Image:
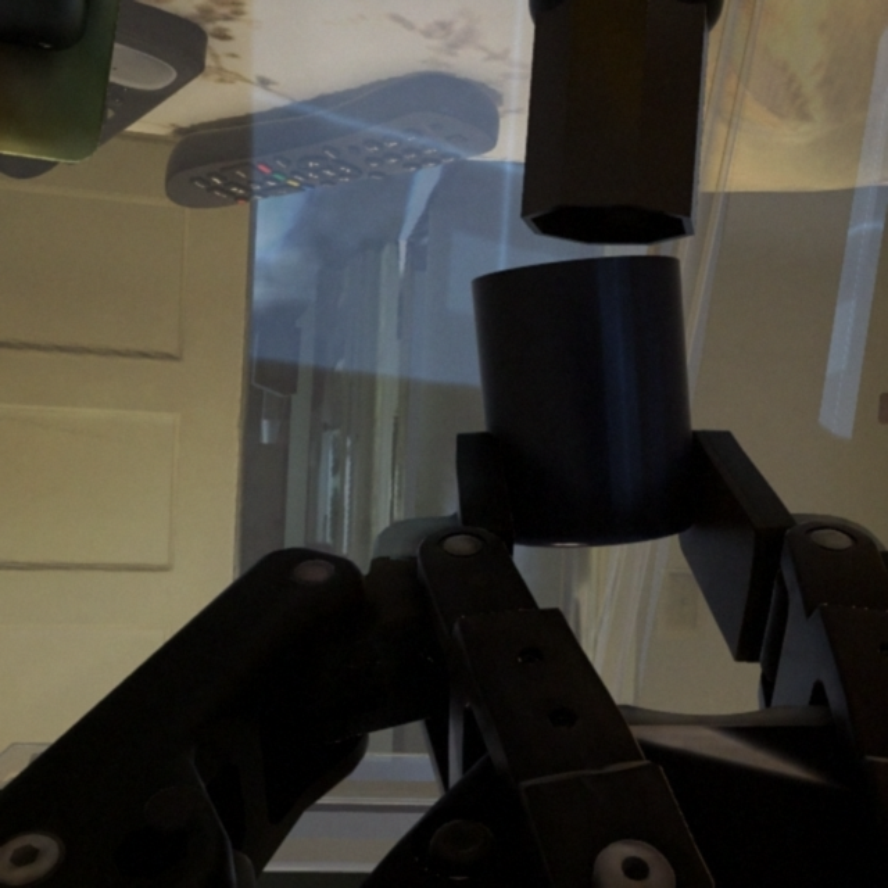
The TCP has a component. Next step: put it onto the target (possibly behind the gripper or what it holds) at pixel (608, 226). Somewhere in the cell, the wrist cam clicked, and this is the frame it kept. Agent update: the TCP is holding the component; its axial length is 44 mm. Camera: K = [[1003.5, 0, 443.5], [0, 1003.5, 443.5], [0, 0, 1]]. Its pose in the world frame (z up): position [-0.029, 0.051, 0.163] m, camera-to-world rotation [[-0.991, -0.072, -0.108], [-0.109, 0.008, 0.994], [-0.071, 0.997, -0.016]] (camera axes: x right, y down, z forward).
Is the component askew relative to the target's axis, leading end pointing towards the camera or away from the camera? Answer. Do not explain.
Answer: Towards
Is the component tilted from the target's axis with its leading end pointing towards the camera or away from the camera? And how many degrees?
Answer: Towards, 5°
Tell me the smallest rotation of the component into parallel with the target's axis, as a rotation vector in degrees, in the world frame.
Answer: [3, 10, 0]
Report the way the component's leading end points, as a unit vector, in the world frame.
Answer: [0.17, -0.05, -0.98]
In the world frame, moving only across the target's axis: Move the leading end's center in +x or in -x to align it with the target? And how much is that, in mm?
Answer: -x, 4.3 mm
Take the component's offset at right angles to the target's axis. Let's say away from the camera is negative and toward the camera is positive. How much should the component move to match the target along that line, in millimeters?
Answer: +3.0 mm
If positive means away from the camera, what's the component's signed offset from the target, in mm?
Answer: +3.0 mm
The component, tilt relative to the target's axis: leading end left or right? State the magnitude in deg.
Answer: Left, 9°
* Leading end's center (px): (573, 271)
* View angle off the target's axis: 76°
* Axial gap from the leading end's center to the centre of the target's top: 7.0 mm
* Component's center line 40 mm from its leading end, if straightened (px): (557, 511)
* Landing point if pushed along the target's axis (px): (576, 229)
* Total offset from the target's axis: 6.0 mm
